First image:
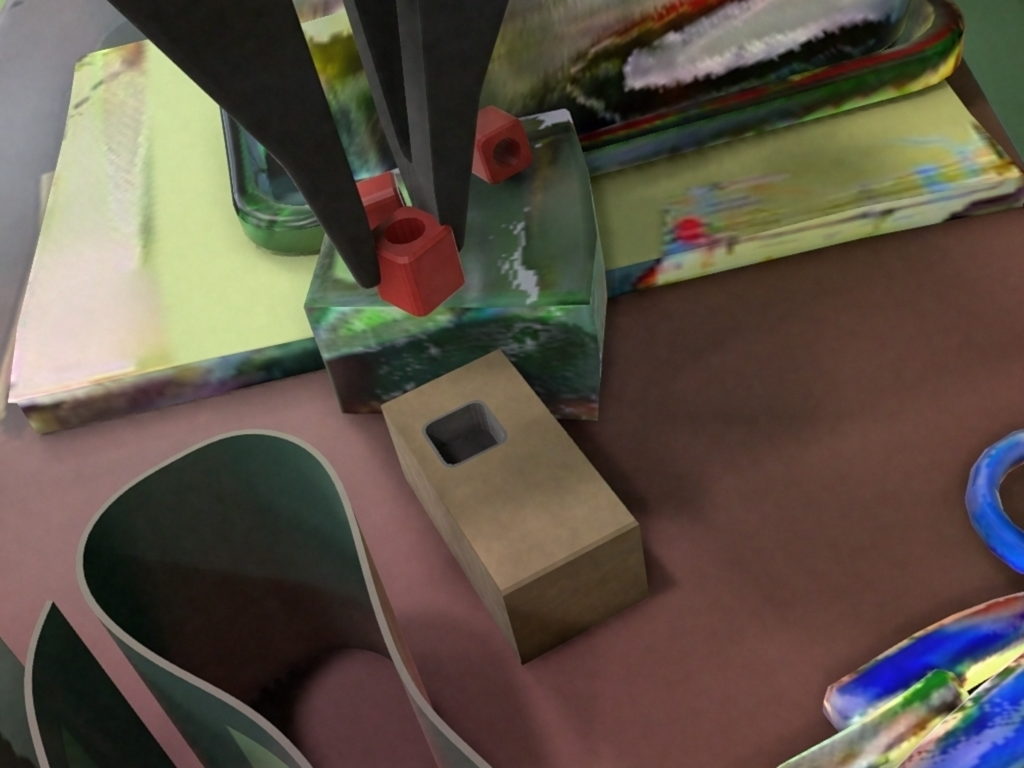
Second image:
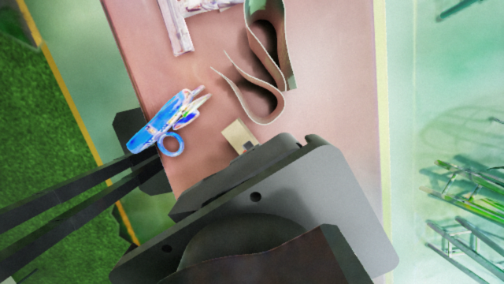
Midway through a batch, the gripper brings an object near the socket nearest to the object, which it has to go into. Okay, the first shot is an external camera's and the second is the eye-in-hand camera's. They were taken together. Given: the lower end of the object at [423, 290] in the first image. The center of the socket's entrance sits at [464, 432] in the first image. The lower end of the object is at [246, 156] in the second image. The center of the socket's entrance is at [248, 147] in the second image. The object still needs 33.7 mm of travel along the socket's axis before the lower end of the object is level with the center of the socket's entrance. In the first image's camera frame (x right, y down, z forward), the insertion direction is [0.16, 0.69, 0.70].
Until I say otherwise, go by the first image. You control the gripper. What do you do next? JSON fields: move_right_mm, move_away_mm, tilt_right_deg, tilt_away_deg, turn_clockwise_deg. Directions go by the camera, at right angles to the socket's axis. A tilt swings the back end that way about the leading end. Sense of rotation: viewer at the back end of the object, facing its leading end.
{"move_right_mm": 0.2, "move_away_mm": 0.1, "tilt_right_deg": 1, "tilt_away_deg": -1, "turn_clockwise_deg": 21}
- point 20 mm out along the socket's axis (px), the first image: [441, 352]
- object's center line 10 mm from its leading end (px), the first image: [408, 241]
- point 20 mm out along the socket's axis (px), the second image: [247, 152]
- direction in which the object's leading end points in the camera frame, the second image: [0.02, -0.25, 0.97]
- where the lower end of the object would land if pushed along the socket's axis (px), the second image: [248, 146]
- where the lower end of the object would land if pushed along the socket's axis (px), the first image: [463, 433]

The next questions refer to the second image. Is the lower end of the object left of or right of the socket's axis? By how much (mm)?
right, 0.1 mm
